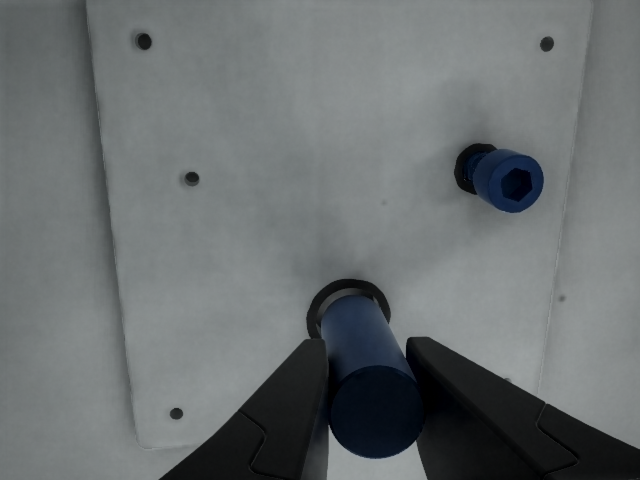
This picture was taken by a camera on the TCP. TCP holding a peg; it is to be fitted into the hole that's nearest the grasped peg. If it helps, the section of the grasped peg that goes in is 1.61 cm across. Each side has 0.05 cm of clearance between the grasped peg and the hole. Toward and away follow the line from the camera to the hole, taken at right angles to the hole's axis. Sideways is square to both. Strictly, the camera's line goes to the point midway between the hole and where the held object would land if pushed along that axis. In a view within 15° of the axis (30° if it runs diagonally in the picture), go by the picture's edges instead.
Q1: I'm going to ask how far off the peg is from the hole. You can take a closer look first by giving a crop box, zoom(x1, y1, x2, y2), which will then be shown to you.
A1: zoom(220, 180, 520, 480)
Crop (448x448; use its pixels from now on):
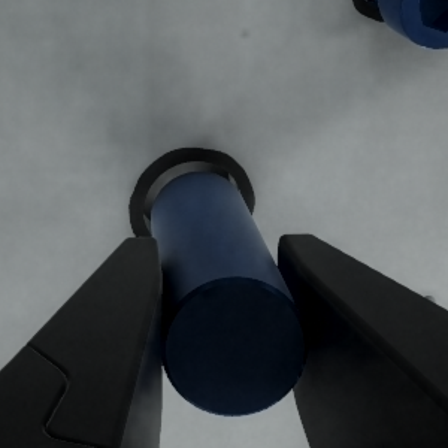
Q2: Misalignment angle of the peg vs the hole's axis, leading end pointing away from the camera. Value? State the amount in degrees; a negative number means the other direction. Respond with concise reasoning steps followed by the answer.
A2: If it were straight, the peg would be seen about 30° from end-on
It's seen about 17° from end-on
Its back end leans 30 - 17 = 13° closer to the camera, so its leading end points farther from the camera
Answer: 13
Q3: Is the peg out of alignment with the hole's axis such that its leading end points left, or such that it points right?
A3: right
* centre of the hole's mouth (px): [192, 207]
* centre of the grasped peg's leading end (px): [198, 217]
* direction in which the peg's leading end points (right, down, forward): [-0.02, -0.13, 0.99]
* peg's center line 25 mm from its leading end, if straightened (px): [237, 298]
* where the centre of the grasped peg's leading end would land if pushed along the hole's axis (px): [193, 206]
